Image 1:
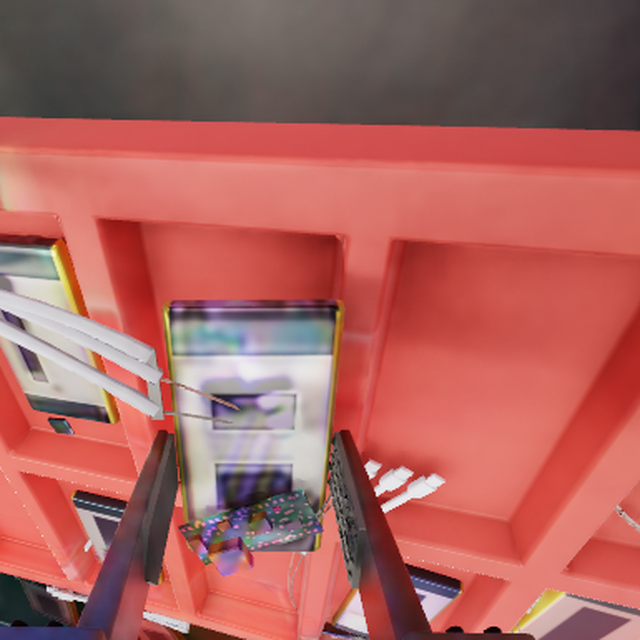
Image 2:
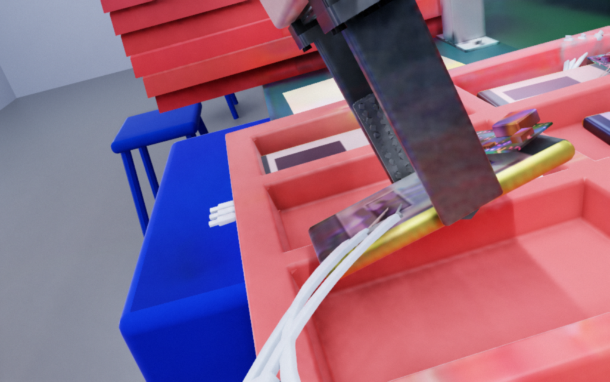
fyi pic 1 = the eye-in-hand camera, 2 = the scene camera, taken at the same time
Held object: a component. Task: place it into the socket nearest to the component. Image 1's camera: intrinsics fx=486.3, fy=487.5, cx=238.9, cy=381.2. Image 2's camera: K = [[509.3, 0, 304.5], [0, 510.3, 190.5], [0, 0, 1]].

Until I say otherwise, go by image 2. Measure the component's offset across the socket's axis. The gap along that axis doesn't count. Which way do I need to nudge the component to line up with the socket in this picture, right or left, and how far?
Right, 19 mm
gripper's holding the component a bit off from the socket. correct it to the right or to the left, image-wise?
to the right
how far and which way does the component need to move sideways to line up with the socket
19 mm right
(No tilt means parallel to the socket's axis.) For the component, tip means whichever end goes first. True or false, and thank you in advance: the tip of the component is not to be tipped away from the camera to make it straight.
False
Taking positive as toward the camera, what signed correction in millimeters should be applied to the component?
+13 mm
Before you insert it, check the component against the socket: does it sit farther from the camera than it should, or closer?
Farther
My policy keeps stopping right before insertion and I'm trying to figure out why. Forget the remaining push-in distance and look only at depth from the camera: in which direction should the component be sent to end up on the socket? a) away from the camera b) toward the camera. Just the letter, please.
b
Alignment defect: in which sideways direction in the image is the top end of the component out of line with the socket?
Left
